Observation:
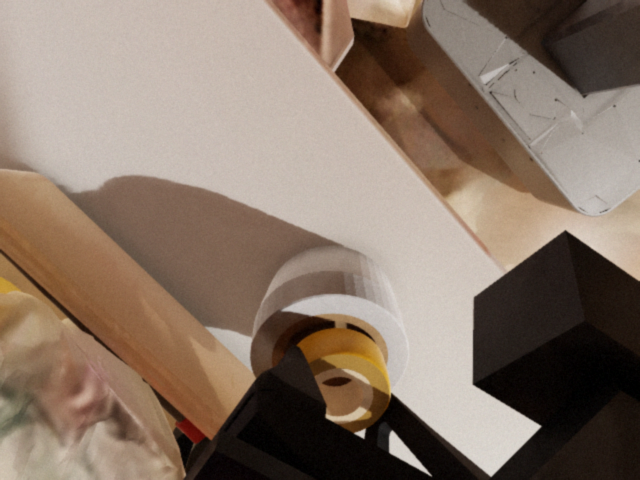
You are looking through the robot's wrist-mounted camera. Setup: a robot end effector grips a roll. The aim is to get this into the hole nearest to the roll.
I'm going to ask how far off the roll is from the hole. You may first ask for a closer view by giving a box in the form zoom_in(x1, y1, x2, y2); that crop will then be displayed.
zoom_in(250, 250, 440, 440)
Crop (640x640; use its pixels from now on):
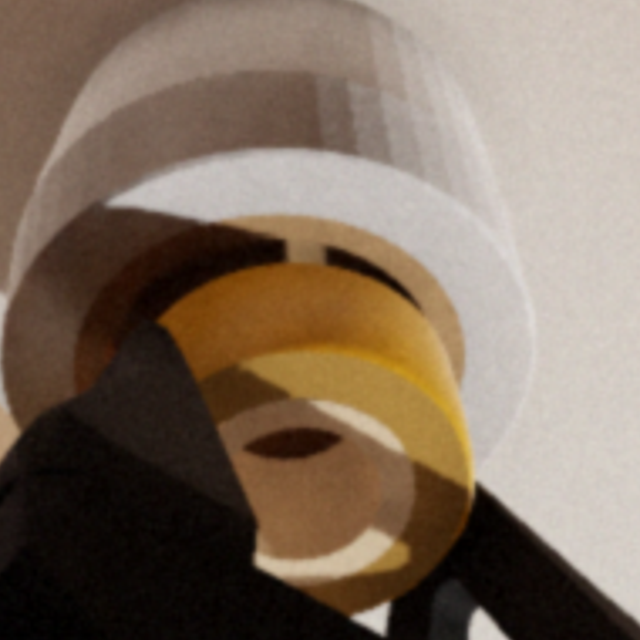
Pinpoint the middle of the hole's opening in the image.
(269, 369)
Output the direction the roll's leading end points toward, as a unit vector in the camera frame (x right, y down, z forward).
[-0.04, -0.39, 0.92]
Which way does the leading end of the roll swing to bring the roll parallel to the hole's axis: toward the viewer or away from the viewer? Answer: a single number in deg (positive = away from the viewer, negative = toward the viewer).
-7
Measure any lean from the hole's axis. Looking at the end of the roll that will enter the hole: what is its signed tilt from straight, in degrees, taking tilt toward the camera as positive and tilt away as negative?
-7°
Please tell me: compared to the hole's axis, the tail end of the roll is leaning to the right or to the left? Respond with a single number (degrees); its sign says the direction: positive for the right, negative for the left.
1
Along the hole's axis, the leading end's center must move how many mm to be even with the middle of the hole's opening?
5.5 mm
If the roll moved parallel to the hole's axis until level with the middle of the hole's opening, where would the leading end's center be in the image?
(285, 368)
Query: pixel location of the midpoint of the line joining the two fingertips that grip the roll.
(286, 437)
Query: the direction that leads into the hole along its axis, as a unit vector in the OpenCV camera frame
[-0.03, -0.49, 0.87]
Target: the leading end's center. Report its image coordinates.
(288, 398)
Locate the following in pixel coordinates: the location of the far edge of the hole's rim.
(279, 487)
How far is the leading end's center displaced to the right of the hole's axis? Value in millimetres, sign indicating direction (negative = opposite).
2.2
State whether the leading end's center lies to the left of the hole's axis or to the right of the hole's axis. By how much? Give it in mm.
right, 2.2 mm
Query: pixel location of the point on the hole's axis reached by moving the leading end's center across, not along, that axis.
(271, 399)
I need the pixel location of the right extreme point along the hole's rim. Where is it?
(435, 357)
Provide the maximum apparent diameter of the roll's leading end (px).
330 px
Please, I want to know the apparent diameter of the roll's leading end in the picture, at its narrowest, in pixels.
270 px
